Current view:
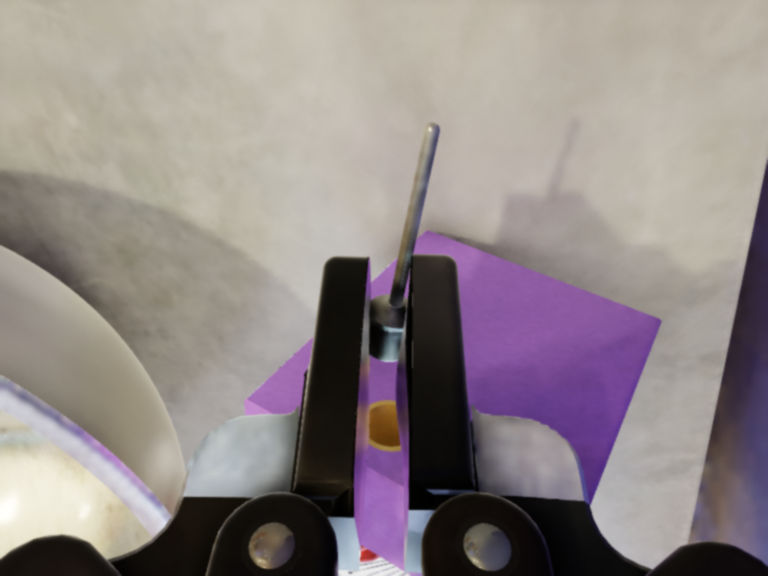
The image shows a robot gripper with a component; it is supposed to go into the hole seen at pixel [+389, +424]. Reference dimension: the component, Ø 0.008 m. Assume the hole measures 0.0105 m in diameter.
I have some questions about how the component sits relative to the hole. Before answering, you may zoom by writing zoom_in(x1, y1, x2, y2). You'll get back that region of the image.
zoom_in(170, 176, 570, 576)
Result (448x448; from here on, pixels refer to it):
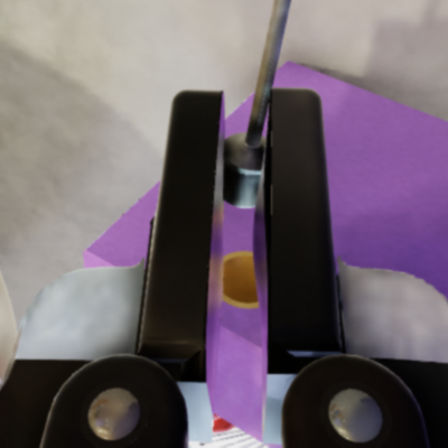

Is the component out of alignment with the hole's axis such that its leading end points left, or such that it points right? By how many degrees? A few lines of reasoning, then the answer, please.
Leading end at [242, 192]
30 mm back along its center line: [281, 7]
If it were straight, that would be at [261, 6]
The difference has a component of 19.6 px right
At about 8.52 px/mm, that's 19.6 / 8.52 = 2.3 mm
Its rear end leans asin(2.3 / 30) = 4° that way, so its leading end points left
So: Left, 4°

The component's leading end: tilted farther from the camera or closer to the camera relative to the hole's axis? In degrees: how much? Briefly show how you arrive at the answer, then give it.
If it were straight, the component would be seen about 46° from end-on
It's seen about 48° from end-on
Its rear end leans 48 - 46 = 2° farther from the camera, so its leading end points closer to the camera
So: Closer, 2°

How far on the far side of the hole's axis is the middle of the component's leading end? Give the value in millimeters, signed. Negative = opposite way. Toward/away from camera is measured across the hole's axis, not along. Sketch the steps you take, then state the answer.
Leading end at [242, 192], hole at [246, 278]
Gap along the axis ≈ 27.6 mm
Pushed straight in, it lands at [229, 311]
Its miss has a component of 35.0 px closer to the camera
Scale that way ≈ 4.7 px/mm
Offset = 35.0 / 4.7 = 7.4 mm
So: -7.4
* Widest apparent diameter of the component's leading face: 50 px
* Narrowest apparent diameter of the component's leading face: 34 px
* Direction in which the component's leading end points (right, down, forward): [-0.15, 0.78, 0.60]
